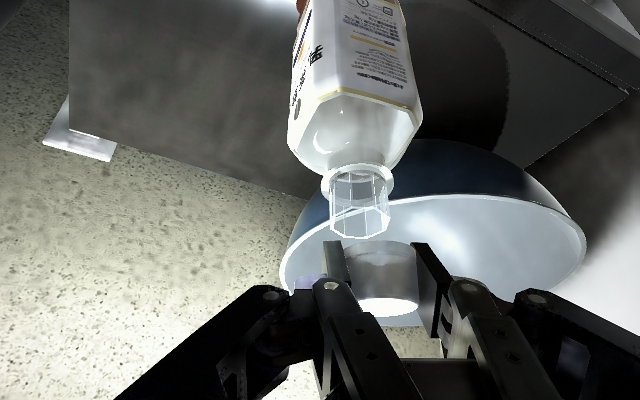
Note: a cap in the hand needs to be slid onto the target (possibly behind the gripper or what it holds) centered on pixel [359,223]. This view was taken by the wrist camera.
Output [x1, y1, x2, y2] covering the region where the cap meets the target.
[300, 170, 490, 360]
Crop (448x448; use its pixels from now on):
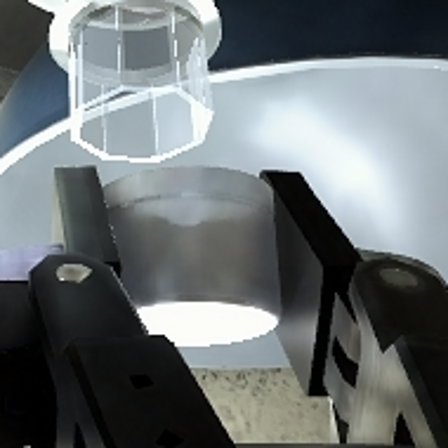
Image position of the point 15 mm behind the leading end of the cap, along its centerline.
(186, 286)
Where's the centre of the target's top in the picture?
(140, 126)
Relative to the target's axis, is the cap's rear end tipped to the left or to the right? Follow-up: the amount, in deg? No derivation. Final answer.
1° left
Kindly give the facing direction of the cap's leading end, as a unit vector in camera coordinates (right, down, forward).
[0.00, -0.87, 0.49]
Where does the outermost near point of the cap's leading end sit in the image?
(178, 164)
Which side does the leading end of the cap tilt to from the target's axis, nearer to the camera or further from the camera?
nearer
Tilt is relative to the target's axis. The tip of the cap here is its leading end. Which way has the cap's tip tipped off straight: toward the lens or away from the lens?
Toward the lens, by 6°.
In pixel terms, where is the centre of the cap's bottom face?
(180, 201)
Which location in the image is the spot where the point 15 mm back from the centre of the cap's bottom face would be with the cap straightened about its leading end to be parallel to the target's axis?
(187, 282)
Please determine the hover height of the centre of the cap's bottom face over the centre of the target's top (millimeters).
14.5
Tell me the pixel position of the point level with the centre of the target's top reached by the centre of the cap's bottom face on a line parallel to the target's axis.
(173, 129)
